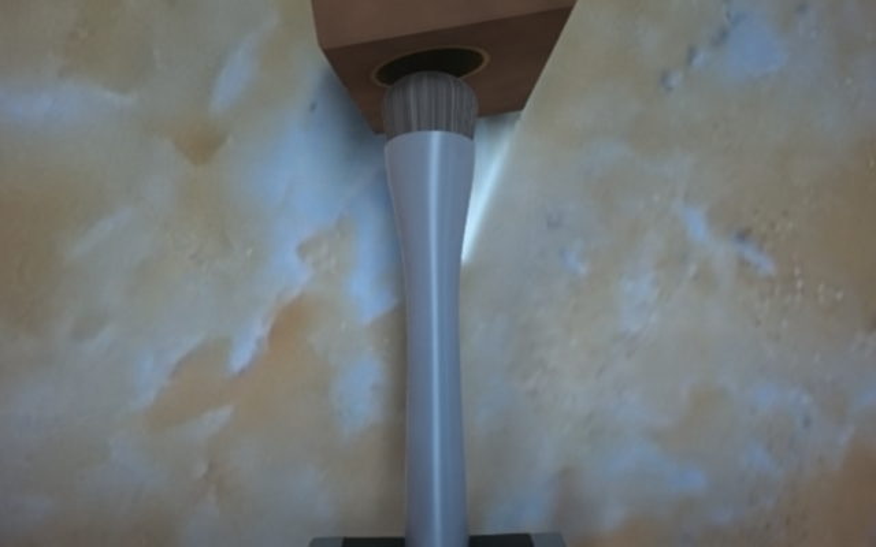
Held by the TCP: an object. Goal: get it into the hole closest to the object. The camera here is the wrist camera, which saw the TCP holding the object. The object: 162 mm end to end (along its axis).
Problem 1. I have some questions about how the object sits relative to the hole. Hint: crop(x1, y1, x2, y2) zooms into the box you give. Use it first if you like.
crop(230, 0, 660, 430)
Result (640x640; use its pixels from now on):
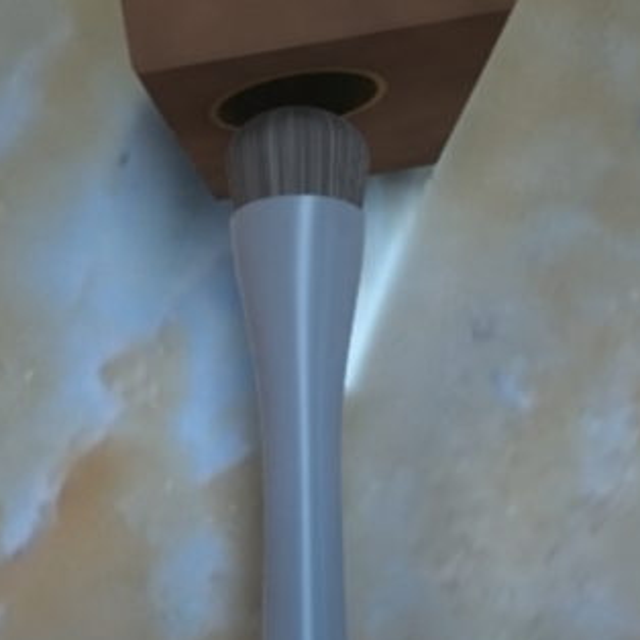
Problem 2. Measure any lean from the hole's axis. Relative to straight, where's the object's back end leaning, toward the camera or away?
It's leaning toward the camera.
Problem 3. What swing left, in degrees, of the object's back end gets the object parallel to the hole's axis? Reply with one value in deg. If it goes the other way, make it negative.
-7
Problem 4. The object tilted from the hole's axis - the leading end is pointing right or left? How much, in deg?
7 deg right
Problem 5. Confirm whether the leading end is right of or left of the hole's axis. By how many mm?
0.4 mm left
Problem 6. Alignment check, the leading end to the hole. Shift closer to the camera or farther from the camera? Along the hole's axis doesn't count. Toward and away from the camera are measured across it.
closer
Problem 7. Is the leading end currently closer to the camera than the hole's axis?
no
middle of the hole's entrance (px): [297, 102]
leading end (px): [296, 116]
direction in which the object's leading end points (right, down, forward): [-0.02, -0.99, 0.16]
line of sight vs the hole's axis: 70 deg
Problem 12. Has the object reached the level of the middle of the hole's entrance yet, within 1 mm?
yes
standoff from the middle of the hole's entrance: 0.7 mm
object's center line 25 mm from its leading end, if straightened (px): [329, 323]
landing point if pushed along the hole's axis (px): [295, 110]
